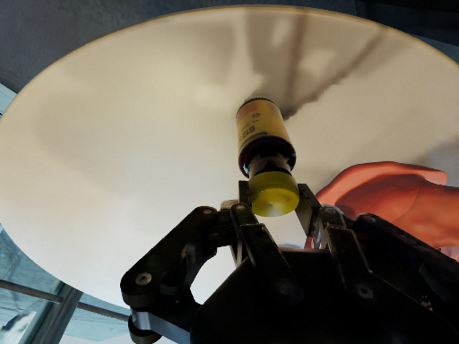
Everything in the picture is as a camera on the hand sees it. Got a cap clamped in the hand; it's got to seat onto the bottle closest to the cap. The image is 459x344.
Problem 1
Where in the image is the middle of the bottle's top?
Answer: (271, 183)
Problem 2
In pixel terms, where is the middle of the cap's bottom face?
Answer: (270, 188)
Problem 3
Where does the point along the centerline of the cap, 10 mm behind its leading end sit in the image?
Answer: (272, 199)
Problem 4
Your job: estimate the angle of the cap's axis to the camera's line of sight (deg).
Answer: 53
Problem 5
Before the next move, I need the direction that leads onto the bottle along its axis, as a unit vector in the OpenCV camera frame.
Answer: [0.00, -0.66, 0.75]
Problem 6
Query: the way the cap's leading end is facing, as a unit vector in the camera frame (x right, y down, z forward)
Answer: [0.01, -0.75, 0.66]
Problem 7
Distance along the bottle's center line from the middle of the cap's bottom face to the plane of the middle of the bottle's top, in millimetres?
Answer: 2.6 mm
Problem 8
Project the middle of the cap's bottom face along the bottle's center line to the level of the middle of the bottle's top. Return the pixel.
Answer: (270, 186)
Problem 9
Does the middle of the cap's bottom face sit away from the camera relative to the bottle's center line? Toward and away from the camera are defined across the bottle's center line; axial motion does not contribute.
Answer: yes
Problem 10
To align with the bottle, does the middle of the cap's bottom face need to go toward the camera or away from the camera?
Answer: toward
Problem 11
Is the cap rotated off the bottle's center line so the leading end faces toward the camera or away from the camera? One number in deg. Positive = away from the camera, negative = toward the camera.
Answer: -7
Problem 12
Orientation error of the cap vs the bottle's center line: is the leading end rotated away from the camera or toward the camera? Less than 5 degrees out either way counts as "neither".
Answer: toward
